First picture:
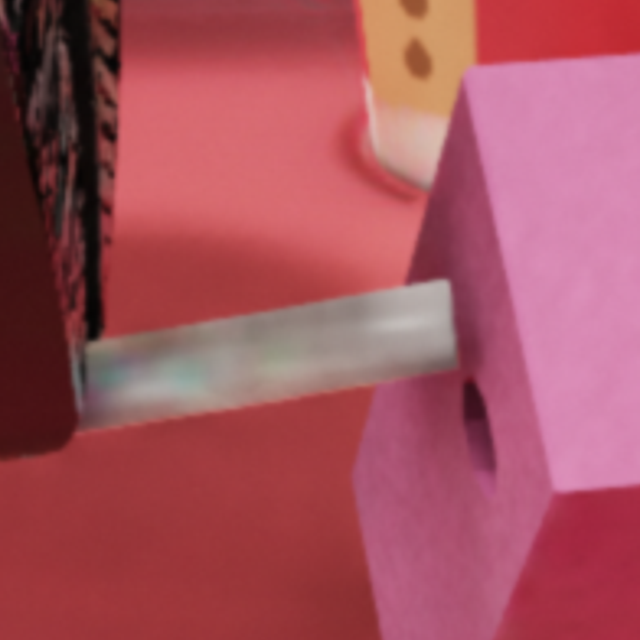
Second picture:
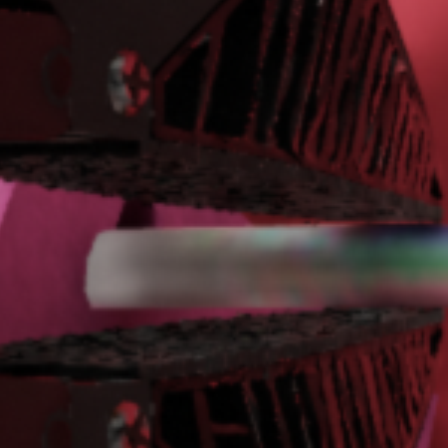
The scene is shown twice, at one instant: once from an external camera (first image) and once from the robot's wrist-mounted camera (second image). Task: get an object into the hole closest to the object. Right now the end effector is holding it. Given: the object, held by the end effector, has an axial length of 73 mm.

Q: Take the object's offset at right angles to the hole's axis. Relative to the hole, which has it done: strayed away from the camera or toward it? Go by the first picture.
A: toward
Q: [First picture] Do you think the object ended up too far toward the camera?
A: Yes
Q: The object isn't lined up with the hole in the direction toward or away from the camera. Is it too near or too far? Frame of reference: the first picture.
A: Too near
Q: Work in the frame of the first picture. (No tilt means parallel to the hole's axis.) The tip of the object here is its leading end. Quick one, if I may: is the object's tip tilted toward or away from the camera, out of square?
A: Toward
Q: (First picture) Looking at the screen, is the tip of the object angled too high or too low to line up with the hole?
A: Too high
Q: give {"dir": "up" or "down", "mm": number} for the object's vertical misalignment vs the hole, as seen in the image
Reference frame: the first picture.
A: {"dir": "up", "mm": 9.7}
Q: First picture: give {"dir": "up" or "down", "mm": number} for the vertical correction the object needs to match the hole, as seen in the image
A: {"dir": "down", "mm": 9.7}
